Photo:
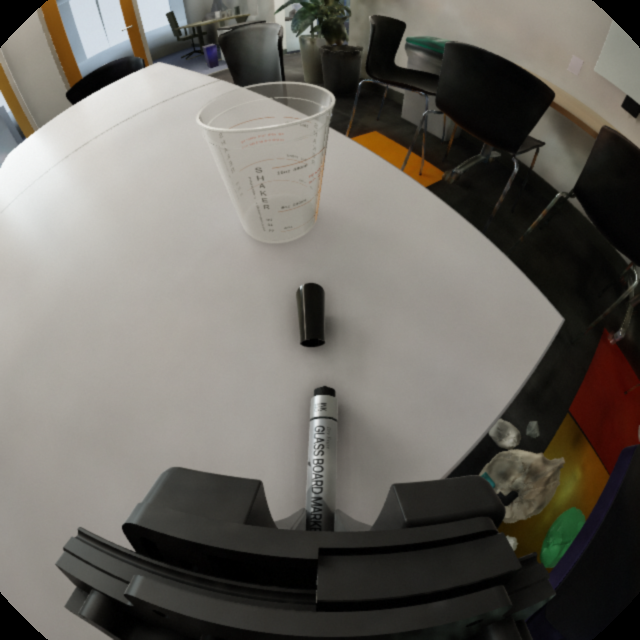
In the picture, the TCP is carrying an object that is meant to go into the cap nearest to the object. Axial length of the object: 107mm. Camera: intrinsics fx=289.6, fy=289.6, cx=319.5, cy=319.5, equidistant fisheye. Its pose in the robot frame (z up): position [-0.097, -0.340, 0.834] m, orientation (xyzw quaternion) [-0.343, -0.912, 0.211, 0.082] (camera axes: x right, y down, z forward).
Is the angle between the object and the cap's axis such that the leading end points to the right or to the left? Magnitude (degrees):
Right, 5.0°
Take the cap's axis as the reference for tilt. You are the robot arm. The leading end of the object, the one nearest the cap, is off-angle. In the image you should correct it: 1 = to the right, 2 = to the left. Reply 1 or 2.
2
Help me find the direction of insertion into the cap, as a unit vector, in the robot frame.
[-0.62, -0.79, 0.03]
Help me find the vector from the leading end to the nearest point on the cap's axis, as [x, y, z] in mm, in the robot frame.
[4.9, -3.8, 2.3]
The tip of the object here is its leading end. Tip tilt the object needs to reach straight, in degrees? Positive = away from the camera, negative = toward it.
-14.4°
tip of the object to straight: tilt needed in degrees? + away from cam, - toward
-14.4°
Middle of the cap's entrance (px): (312, 343)
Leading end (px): (324, 385)
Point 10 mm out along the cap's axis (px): (313, 358)
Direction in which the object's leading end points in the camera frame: [0.04, -0.78, 0.62]
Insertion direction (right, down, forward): [-0.06, -0.91, 0.41]
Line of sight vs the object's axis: 64.5°
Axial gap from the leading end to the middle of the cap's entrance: 27.7 mm
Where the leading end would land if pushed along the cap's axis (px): (322, 343)
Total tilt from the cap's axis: 15.2°
